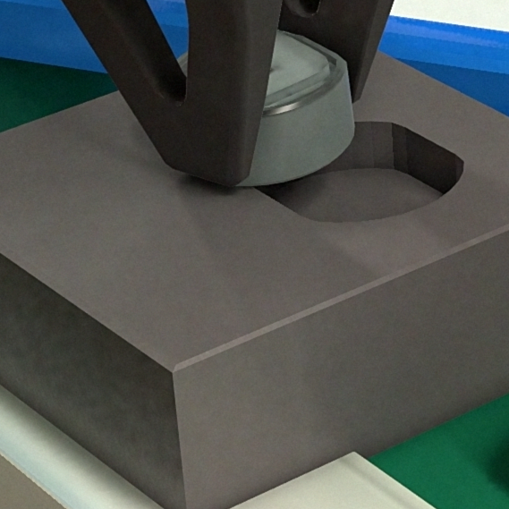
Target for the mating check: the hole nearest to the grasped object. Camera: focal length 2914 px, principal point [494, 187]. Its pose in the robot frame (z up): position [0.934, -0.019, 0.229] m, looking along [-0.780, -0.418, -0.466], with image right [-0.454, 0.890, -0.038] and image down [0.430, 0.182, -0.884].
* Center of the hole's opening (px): [354, 170]
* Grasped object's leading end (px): [264, 144]
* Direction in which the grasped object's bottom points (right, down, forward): [0.09, 0.86, 0.50]
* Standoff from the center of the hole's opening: 0.7 mm
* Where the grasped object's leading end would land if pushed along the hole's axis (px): [265, 148]
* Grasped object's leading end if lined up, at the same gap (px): [354, 165]
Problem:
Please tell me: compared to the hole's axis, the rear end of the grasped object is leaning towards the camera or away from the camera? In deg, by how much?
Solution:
2 degrees towards
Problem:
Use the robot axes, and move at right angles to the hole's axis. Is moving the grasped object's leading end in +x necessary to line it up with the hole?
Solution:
Yes
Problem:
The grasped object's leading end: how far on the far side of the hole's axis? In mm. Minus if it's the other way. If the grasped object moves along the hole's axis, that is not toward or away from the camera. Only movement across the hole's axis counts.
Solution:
9.5
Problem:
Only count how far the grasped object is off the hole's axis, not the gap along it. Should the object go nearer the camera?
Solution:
Yes
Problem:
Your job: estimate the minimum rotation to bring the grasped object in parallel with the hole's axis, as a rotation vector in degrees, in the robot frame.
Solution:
[-1, -4, 0]
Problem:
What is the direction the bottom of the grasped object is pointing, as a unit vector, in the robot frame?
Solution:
[-0.06, 0.02, -1.00]
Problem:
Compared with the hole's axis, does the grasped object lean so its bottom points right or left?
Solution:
Right
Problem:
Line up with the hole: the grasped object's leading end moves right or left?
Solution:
Right
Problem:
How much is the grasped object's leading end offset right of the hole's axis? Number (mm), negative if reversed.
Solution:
-13.3
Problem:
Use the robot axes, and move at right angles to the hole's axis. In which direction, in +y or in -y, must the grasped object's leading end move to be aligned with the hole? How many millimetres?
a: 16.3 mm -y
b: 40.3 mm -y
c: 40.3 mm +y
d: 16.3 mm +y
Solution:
d
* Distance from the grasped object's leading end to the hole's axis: 16.3 mm
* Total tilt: 4 degrees
